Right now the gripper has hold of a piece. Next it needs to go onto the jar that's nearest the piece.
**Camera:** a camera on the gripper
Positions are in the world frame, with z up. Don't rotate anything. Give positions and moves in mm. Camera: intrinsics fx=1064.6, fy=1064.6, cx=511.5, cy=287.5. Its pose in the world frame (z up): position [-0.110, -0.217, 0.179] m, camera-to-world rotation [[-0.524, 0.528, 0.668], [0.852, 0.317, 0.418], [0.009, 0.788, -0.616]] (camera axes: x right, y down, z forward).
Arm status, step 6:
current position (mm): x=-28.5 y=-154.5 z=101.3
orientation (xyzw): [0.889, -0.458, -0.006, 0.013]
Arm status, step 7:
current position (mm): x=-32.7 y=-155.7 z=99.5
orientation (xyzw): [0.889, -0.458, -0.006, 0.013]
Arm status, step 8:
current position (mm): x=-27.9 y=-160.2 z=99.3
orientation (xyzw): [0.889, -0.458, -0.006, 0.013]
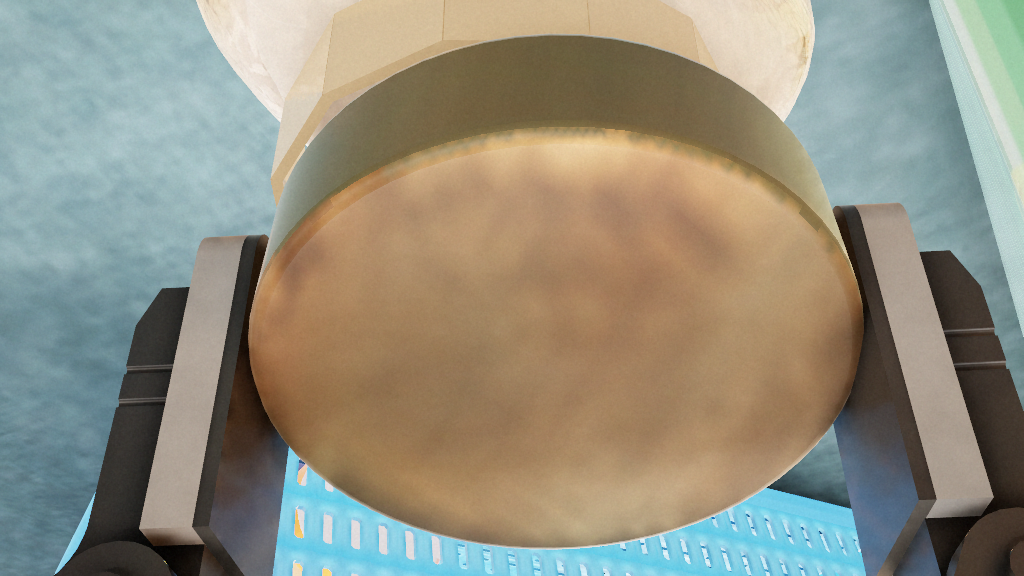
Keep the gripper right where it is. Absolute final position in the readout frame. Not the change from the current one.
x=-27.9 y=-160.2 z=99.3
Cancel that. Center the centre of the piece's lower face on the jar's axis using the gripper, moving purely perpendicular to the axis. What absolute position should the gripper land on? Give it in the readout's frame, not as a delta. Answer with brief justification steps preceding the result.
Now at x=-27.9 y=-160.2 z=99.3
Move by x=2.7 y=-3.8 z=0.0
x: -27.9 + 2.7 = -25.2
y: -160.2 - 3.8 = -164.0
z: 99.3 + 0.0 = 99.3
So: x=-25.2 y=-164.0 z=99.3
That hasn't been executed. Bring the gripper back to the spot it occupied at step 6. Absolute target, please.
x=-28.5 y=-154.5 z=101.3
